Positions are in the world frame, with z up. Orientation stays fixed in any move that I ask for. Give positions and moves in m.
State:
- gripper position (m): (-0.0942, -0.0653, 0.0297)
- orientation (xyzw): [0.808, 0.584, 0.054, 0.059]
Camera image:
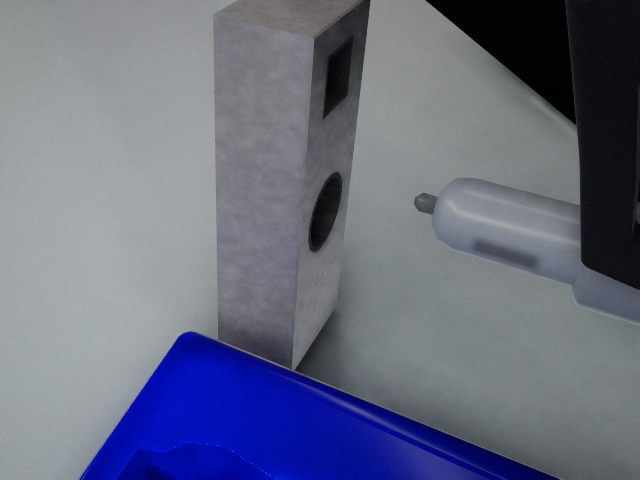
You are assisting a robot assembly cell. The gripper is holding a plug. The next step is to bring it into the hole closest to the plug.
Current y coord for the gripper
-0.0653
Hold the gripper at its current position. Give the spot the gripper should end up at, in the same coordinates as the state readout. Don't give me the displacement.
(-0.0942, -0.0653, 0.0297)
